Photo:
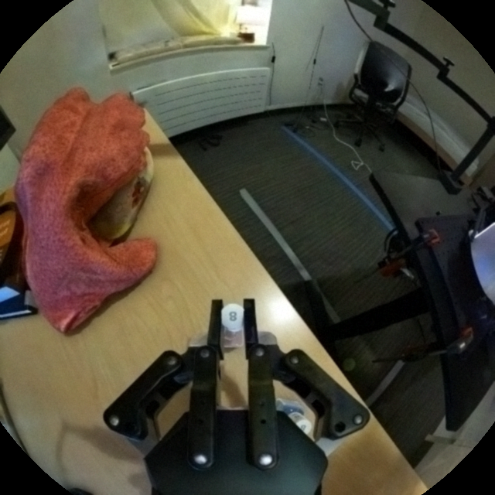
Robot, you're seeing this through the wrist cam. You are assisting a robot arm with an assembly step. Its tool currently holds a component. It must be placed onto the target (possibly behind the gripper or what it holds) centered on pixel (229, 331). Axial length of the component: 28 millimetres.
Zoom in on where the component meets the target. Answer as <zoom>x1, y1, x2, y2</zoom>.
<zoom>170, 260, 270, 360</zoom>
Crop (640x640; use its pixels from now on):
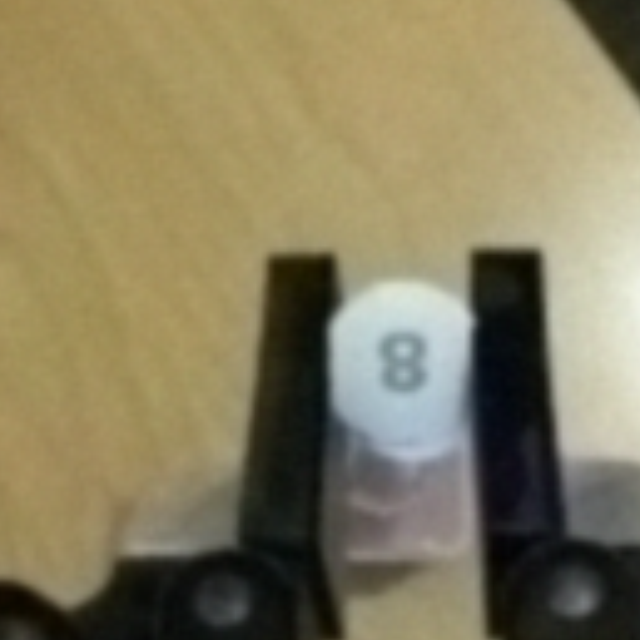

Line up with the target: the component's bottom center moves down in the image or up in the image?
Down

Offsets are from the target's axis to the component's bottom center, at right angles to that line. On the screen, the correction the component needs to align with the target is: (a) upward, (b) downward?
(b) downward

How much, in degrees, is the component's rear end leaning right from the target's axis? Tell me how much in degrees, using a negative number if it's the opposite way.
-4

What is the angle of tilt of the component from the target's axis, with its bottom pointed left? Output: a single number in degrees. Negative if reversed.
-4

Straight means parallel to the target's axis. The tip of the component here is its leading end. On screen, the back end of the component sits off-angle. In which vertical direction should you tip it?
Up

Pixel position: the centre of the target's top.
(383, 459)

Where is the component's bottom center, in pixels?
(413, 387)

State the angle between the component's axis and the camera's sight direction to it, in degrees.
6

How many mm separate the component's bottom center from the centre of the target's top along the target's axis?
Unclear when looking along the axis: probably 18 to 38 mm. A side view would settle it.

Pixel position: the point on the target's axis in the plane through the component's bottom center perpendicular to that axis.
(385, 444)
